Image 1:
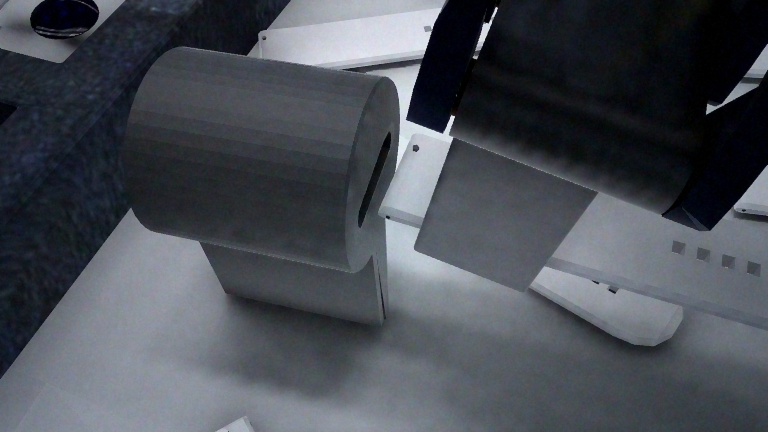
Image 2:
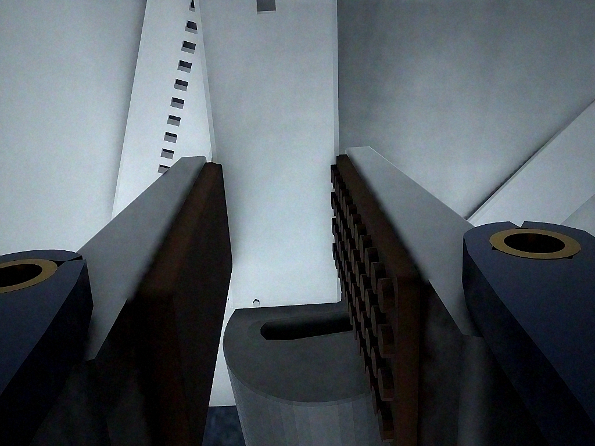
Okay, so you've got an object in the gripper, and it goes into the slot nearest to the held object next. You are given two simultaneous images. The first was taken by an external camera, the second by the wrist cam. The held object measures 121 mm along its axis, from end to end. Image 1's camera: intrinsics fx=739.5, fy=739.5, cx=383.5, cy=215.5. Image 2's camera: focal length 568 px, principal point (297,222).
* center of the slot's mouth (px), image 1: (375,176)
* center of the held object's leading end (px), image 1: (396,172)
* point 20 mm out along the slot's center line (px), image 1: (479,194)
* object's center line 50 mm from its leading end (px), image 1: (649,244)
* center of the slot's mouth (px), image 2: (319,326)
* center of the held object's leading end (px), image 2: (285,303)
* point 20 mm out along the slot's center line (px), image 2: (309,238)
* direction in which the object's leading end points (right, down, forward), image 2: [0.04, 0.89, 0.45]
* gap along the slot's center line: 2 mm
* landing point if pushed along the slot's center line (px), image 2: (286,312)
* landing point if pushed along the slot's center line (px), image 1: (385,170)

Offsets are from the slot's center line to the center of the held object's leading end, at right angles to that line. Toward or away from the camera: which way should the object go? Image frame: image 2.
Toward the camera

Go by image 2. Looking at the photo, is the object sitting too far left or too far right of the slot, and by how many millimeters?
Too far left, 6 mm

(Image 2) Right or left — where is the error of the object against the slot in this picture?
Left

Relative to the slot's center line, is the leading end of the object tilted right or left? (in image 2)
left

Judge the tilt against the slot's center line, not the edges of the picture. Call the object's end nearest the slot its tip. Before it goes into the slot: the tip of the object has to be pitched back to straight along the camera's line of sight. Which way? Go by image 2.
Away from the lens

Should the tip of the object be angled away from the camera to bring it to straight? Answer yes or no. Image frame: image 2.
yes
